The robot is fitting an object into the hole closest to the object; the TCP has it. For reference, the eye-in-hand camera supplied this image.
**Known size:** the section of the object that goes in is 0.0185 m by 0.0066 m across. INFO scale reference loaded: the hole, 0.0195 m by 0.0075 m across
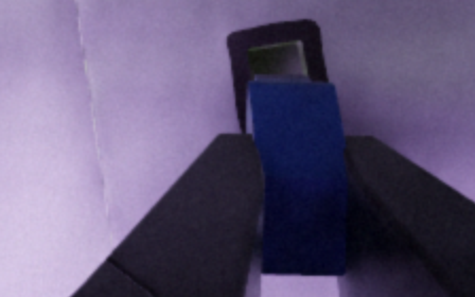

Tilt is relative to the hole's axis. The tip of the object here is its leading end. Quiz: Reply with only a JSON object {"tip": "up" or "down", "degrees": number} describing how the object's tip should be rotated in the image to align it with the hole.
{"tip": "down", "degrees": 14}

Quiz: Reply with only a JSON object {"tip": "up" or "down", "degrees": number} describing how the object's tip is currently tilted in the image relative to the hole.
{"tip": "up", "degrees": 14}

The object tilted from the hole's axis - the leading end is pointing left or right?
Left

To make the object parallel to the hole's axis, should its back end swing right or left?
Left

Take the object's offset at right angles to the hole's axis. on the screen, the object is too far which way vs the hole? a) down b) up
a

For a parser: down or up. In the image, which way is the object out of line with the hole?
down

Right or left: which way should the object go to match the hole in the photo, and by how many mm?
Right, 1.2 mm

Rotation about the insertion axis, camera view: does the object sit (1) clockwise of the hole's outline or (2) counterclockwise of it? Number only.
1

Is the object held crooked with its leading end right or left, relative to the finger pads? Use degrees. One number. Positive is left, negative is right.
0
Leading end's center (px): (280, 149)
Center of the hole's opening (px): (287, 118)
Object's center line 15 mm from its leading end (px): (292, 189)
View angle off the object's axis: 17°
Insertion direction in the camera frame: [0.06, 0.13, 0.99]
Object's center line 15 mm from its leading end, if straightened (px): (285, 156)
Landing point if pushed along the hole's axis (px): (278, 146)
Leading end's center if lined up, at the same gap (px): (289, 119)
